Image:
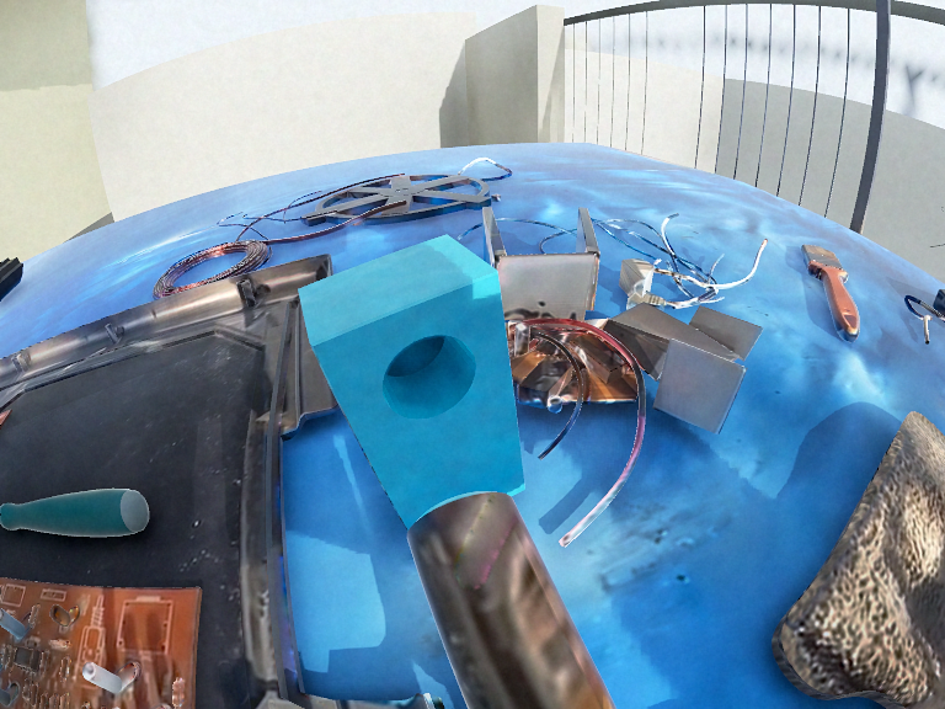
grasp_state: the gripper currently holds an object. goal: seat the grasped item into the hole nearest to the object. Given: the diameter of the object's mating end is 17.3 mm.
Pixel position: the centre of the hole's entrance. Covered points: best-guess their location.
[430, 379]
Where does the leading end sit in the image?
[458, 513]
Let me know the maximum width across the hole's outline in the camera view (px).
99 px
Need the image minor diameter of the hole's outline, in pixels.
75 px
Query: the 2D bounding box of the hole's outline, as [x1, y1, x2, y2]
[382, 335, 475, 418]
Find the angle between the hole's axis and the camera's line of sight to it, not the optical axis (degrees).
41°
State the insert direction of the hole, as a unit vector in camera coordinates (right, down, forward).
[-0.43, -0.50, 0.75]
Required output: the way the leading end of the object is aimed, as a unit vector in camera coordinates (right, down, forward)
[-0.35, -0.67, 0.65]
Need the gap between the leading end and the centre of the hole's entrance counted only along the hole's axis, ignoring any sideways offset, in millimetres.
29.0 mm
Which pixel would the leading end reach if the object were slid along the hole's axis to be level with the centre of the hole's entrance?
[398, 402]
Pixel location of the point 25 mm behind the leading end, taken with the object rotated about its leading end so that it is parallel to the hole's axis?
[541, 652]
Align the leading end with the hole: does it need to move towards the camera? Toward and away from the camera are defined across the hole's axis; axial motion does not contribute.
Yes
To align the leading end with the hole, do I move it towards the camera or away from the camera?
Towards
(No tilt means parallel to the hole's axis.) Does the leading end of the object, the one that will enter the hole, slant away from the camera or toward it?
toward
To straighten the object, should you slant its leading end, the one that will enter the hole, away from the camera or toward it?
away
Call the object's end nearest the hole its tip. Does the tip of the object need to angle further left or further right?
Further left
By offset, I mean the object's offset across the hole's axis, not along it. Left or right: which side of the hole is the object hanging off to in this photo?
left
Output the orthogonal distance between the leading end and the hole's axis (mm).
7.9 mm
